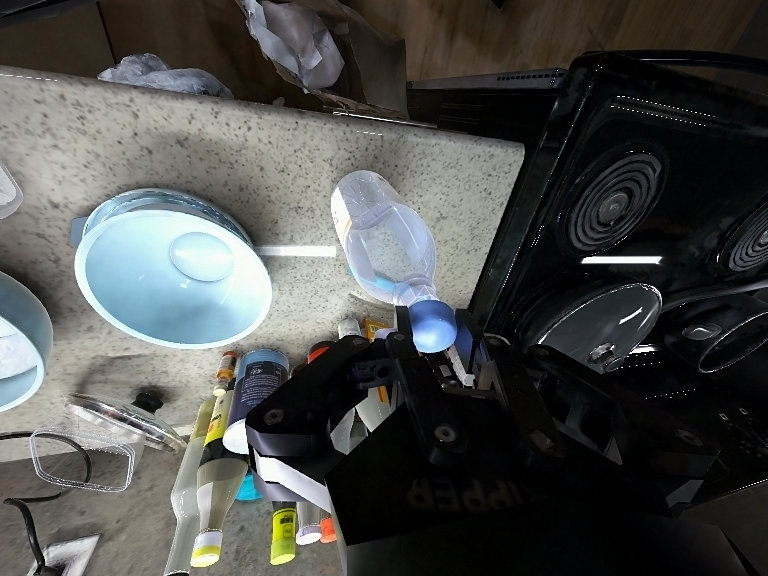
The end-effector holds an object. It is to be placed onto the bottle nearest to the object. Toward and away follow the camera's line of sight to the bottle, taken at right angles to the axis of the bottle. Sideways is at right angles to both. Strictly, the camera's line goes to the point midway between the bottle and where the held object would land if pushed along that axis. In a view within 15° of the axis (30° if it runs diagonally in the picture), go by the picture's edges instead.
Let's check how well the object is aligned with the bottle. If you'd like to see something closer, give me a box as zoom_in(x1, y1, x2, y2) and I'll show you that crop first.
zoom_in(370, 270, 470, 370)
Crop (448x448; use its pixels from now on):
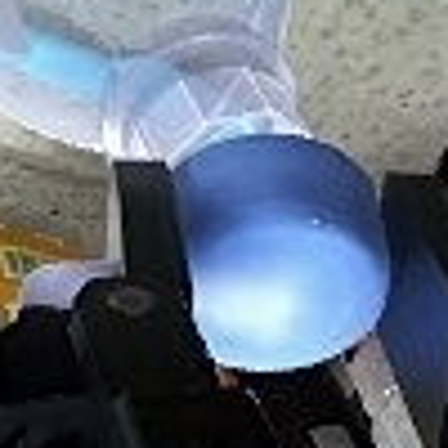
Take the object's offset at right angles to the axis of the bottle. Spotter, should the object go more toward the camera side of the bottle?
No
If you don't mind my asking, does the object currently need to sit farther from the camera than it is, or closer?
farther
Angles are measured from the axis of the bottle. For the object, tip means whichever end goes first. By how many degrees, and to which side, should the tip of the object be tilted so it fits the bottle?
14° to the left
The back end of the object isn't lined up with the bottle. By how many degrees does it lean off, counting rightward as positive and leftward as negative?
-14°
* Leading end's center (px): (262, 219)
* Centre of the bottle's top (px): (234, 180)
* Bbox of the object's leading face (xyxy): [149, 131, 378, 298]
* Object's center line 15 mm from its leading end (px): (274, 298)
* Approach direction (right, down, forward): [-0.24, -0.56, 0.80]
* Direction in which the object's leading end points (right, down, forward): [0.02, -0.60, 0.80]
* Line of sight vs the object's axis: 44°
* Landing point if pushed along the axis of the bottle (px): (231, 165)
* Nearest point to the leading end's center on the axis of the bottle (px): (265, 235)
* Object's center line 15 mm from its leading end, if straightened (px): (303, 293)
